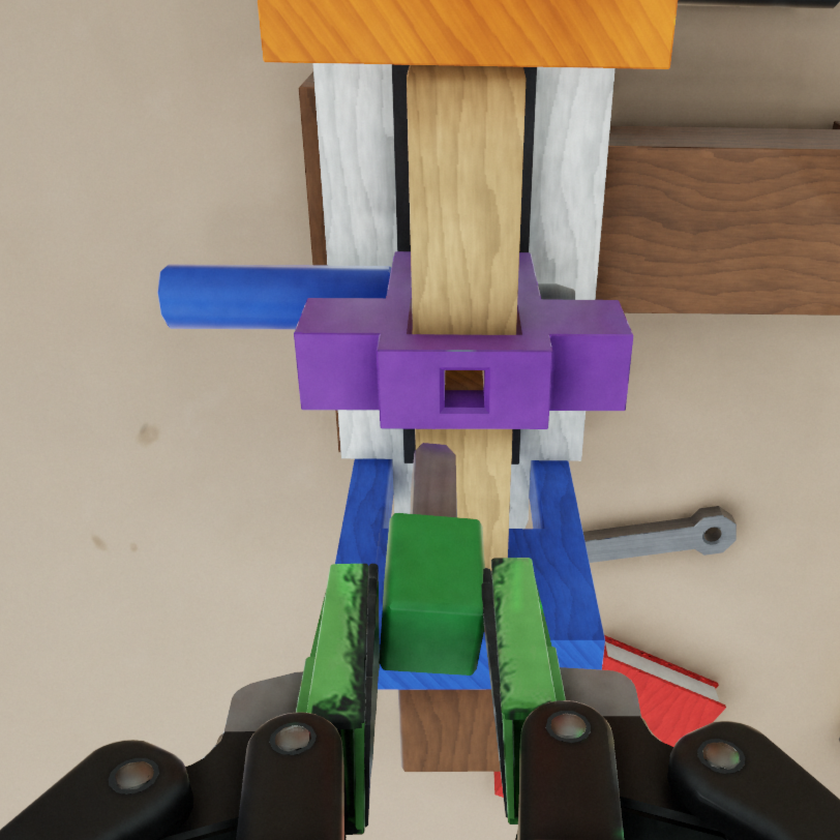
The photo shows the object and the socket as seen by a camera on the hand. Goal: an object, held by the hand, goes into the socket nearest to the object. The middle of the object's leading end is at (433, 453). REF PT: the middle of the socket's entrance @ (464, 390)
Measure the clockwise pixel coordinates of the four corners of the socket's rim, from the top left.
(442, 370), (487, 370), (486, 411), (442, 411)
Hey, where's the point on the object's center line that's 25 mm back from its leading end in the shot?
(432, 534)
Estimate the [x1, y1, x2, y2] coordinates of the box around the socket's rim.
[442, 370, 487, 411]
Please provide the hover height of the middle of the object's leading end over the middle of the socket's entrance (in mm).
14.3
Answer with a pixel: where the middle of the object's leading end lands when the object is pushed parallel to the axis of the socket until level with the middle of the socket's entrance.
(434, 421)
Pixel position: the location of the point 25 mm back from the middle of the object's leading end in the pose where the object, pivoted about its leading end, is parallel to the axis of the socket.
(430, 521)
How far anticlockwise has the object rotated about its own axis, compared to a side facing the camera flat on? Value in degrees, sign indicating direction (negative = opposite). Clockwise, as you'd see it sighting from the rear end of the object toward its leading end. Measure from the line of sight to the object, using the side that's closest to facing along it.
-5
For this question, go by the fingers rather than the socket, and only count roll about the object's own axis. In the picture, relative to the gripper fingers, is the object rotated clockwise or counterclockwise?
It's rotated clockwise.
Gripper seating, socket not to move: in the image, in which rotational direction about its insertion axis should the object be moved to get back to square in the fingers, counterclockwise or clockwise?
Counterclockwise
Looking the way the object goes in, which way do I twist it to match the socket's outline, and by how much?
Counterclockwise, 7°
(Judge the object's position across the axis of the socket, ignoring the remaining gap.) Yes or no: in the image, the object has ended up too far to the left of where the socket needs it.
Yes
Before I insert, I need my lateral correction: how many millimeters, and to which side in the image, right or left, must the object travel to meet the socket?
6.2 mm, right
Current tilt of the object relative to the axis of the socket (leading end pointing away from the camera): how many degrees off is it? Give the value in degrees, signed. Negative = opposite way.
-7
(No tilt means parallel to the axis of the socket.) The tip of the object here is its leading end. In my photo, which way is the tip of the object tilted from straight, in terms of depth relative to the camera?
Toward the camera
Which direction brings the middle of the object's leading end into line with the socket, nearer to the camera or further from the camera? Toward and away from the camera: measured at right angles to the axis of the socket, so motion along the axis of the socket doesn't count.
Nearer
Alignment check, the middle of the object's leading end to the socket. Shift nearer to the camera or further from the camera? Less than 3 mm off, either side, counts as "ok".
Nearer
